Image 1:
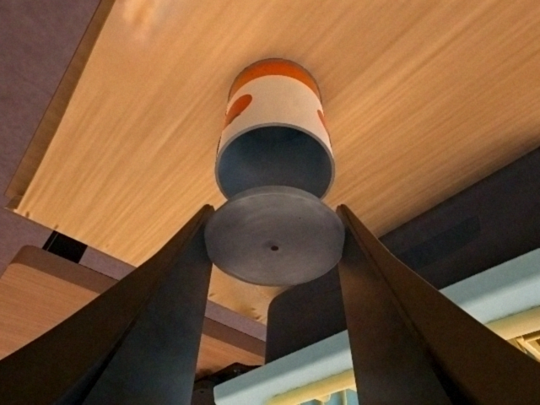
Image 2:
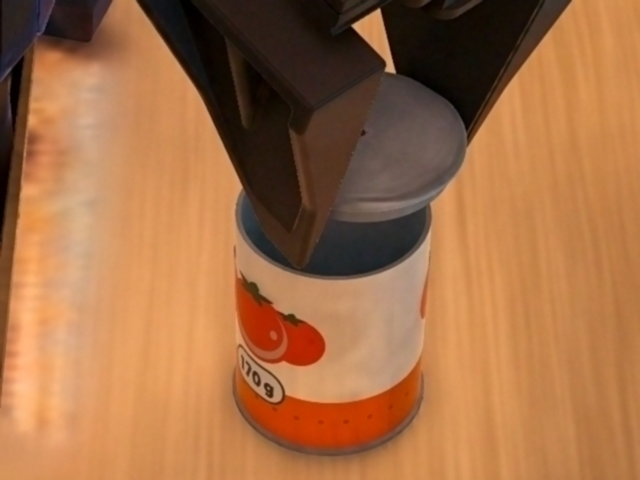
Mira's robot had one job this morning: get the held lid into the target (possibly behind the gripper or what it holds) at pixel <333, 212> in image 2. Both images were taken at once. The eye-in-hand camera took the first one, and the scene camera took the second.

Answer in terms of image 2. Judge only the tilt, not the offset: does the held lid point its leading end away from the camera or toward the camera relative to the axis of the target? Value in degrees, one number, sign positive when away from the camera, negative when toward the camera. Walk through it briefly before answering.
If it were straight, the held lid would be seen about 49° from end-on
It's seen about 49° from end-on
Its tail end leans 49 - 49 = 0°
So: 0
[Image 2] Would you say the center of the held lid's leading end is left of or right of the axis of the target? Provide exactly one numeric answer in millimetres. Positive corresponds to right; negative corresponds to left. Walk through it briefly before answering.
Leading end at (359, 159), target at (333, 212)
Gap along the axis ≈ 20.5 mm
Pushed straight in, it lands at (356, 229)
Its miss has a component of 23.9 px right
Scale that way ≈ 4.45 px/mm
Offset = 23.9 / 4.45 = 5.4 mm
So: +5.4
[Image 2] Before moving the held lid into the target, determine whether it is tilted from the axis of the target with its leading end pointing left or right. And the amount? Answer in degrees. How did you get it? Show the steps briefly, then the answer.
Leading end at (359, 159)
10 mm back along its center line: (360, 124)
If it were straight, that would be at (360, 124)
The difference has a component of 0.2 px left
At about 4.65 px/mm, that's 0.2 / 4.65 = 0.0 mm
Its tail end leans asin(0.0 / 10) = 0° that way
So: 0°
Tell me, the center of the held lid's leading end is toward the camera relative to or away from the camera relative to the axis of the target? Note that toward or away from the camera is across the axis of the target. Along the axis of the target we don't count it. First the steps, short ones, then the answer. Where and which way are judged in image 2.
Image 2: leading end at (359, 159), target at (333, 212)
Image 1: leading end at (274, 231), target at (274, 176)
Let g be the gap along the axis, d the offset away from image 2's camera, and s the offset to the right in image 2
s ≈ 5.4 mm
In image 2 it looks 11.7 mm out along the axis: 0.74 g + 0.67 d = 11.7
In image 1 it looks 18.6 mm out along the axis: 0.62 g - 0.55 d + 0.56 s = 18.6
Solving: g = 20.5 mm, d = -5.2 mm
So: toward
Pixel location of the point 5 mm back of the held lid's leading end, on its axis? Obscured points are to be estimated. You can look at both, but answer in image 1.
(274, 242)
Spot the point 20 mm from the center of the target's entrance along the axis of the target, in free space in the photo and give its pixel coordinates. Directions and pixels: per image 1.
(274, 214)
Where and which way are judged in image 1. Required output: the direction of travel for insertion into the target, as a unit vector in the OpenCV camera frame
[0.01, -0.68, 0.73]
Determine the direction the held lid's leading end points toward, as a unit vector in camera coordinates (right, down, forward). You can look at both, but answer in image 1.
[0.02, -0.68, 0.73]
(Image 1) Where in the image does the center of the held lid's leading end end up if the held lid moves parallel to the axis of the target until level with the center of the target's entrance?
(274, 191)
